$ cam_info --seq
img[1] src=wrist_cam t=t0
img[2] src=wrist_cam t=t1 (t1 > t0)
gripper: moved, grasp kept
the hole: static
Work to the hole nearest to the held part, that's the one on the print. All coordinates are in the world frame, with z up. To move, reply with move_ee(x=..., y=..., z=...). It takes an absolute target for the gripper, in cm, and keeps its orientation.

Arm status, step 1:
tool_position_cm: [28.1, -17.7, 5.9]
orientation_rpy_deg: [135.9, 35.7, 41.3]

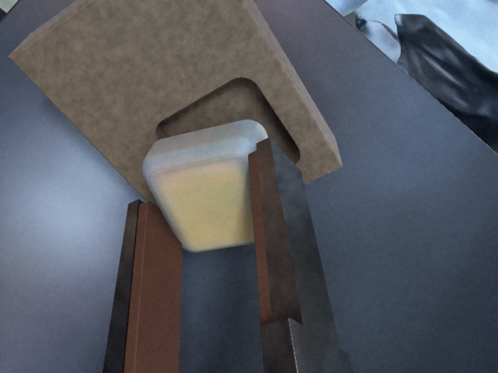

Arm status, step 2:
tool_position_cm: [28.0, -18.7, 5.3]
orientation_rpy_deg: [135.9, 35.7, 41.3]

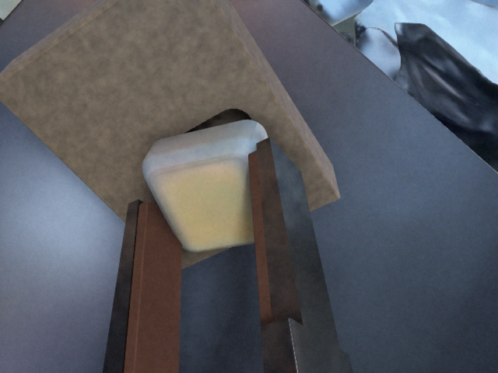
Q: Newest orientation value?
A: [135.9, 35.7, 41.3]
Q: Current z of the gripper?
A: 5.3
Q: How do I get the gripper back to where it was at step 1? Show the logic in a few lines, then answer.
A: Now at [28.0, -18.7, 5.3]
Move by [0.1, 1.0, 0.6]
x: 28.0 + 0.1 = 28.1
y: -18.7 + 1.0 = -17.7
z: 5.3 + 0.6 = 5.9
So: move_ee(x=28.1, y=-17.7, z=5.9)
